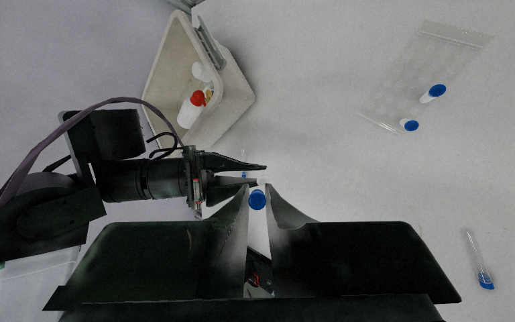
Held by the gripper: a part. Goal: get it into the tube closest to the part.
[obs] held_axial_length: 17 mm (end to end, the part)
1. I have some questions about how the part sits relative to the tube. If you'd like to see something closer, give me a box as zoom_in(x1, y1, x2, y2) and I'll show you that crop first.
zoom_in(210, 140, 310, 240)
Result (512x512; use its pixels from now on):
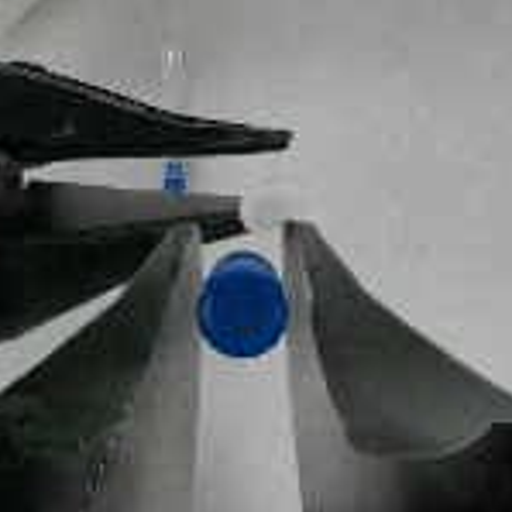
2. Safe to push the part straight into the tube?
No. Shift the part 5 mm right and 5 mm up in the image. Then slide it straight in.
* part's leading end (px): (243,282)
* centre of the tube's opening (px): (270,210)
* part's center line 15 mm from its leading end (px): (242,310)
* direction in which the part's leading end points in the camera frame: [0.01, -0.07, 1.00]
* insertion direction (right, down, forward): [0.02, -0.06, 1.00]
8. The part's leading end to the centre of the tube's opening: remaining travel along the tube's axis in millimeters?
Unclear when looking along the axis: about 29 to 47 mm. A look from the side would settle it.
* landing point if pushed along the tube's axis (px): (246,237)
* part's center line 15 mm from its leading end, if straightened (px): (241,310)
